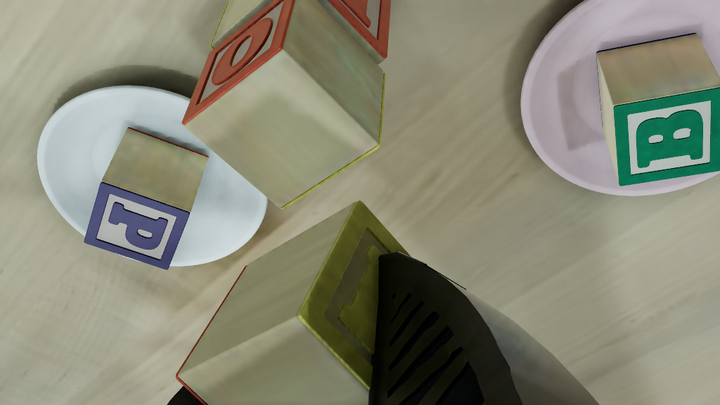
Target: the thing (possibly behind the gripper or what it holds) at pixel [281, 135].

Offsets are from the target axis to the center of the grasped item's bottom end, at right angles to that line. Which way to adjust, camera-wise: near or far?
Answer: Near.
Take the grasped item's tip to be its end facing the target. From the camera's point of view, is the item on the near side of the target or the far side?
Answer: The far side.
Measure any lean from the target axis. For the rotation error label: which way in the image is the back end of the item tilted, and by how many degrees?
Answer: Left, 14°
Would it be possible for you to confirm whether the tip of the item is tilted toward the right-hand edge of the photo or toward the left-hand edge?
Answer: It is tilted toward the right-hand edge.
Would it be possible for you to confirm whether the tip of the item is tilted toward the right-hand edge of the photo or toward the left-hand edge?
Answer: It is tilted toward the right-hand edge.
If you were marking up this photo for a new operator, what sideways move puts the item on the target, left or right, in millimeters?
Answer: Left, 18.2 mm
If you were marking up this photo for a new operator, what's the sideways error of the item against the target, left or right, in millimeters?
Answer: Right, 18.2 mm
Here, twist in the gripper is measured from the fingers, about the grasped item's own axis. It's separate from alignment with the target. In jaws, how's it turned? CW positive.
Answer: -2°
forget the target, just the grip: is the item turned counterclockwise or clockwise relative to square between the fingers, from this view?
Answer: counterclockwise
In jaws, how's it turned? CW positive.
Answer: -2°
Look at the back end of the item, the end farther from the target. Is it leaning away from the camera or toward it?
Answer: Toward it
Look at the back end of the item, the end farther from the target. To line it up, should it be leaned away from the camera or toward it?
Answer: Away
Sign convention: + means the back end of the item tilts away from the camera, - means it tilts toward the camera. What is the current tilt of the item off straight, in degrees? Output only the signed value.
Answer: -2
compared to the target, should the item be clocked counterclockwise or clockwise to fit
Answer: clockwise
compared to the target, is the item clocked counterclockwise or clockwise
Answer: counterclockwise
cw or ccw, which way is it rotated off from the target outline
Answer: ccw
